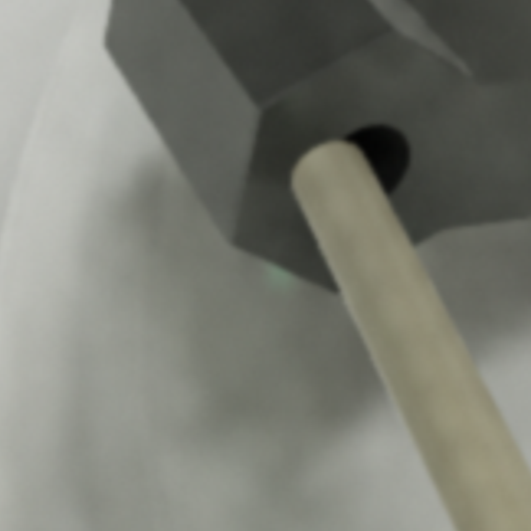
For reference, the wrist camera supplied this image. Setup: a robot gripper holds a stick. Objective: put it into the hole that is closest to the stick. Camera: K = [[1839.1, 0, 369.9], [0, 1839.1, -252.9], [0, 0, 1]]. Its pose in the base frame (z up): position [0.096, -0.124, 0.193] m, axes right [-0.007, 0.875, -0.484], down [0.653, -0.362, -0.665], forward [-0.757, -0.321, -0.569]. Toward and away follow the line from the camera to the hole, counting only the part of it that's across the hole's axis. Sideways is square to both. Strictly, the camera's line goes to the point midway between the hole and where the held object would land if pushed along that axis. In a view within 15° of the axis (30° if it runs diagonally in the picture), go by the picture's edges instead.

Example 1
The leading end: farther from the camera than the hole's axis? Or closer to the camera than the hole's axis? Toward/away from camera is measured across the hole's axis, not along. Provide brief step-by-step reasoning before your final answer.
Leading end at (326, 167), hole at (365, 167)
Gap along the axis ≈ 2.4 mm
Pushed straight in, it lands at (312, 149)
Its miss has a component of 47.6 px closer to the camera
Scale that way ≈ 10.02 px/mm
Offset = 47.6 / 10.02 = 4.8 mm
Answer: Closer
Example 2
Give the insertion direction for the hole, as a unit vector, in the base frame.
[-0.86, -0.51, 0.00]
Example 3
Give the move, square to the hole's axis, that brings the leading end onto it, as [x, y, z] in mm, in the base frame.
[-1.0, 1.6, -4.9]
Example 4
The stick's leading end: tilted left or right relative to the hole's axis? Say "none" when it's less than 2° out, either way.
Right
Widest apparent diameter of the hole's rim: 101 px
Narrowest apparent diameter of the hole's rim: 72 px
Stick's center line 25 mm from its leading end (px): (461, 438)
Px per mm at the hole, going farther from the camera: 9.8
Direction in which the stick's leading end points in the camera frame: [-0.34, -0.46, 0.82]
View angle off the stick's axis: 45°
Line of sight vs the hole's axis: 45°
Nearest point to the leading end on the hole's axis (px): (379, 186)
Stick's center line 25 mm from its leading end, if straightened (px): (501, 403)
